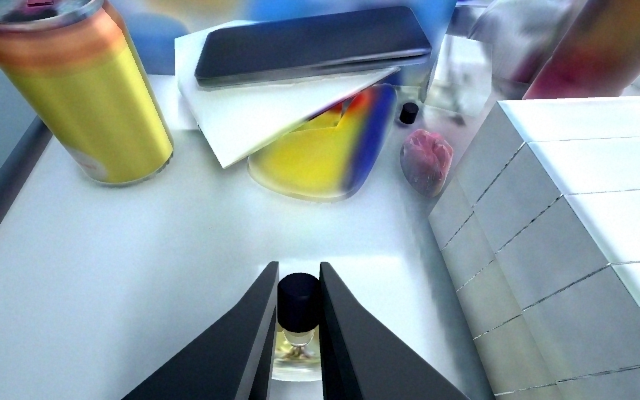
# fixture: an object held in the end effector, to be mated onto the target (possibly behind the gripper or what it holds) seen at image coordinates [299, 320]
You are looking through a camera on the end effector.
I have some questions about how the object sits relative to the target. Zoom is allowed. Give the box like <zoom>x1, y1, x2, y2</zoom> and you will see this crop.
<zoom>250, 260, 350, 360</zoom>
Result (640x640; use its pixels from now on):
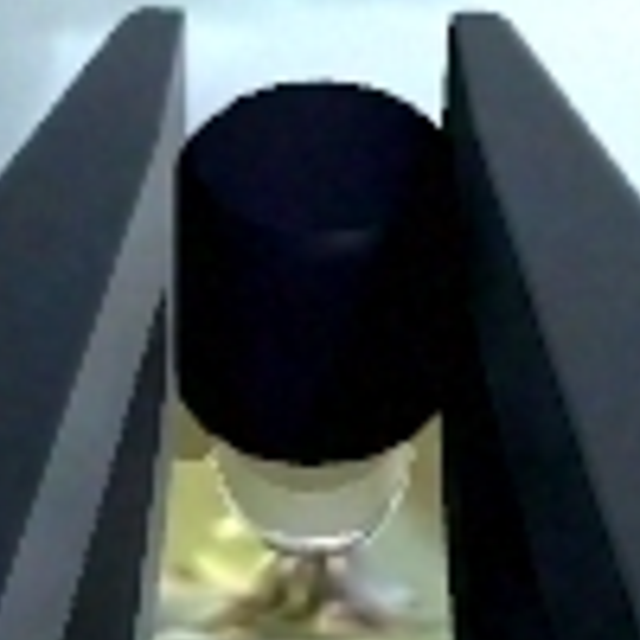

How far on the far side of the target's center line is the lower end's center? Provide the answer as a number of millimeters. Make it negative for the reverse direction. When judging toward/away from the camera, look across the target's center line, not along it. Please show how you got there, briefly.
Lower end at [314, 370], target at [313, 384]
Gap along the axis ≈ 5.1 mm
Pushed straight on, it lands at [314, 397]
Its miss has a component of 13.1 px nearer to the camera
Scale that way ≈ 18.38 px/mm
Offset = 13.1 / 18.38 = 0.7 mm
Final answer: -0.7

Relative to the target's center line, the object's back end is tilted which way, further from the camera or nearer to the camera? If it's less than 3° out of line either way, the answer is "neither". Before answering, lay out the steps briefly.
If it were straight, the object would be seen about 16° from end-on
It's seen about 49° from end-on
Its back end leans 49 - 16 = 33° further from the camera, so its lower end points nearer to the camera
Final answer: Further

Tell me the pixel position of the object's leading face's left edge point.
[172, 370]

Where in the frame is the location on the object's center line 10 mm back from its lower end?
[319, 216]

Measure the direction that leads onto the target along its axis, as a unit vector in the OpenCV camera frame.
[-0.06, 0.59, 0.81]
